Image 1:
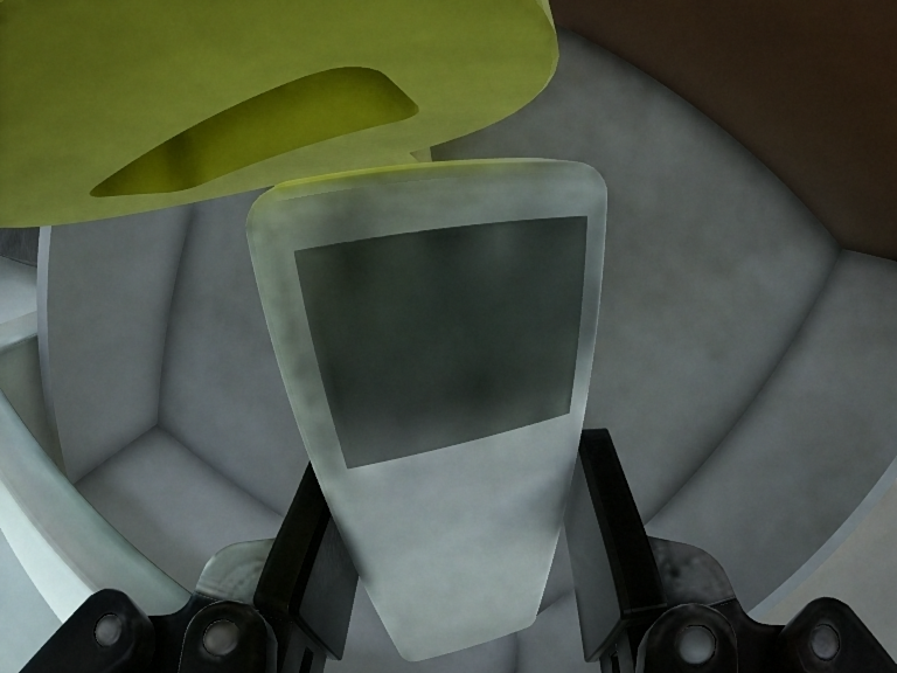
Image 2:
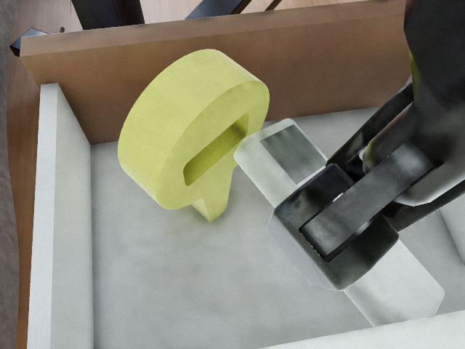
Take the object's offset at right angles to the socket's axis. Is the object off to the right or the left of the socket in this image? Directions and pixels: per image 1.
The right
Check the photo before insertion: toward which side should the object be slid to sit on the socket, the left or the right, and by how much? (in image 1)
The left, 23 mm
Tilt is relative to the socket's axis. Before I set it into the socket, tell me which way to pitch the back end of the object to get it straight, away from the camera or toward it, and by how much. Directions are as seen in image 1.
Toward the camera by 12.0°
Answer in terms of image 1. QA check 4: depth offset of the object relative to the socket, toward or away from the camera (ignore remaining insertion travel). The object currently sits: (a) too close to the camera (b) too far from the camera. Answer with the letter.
a
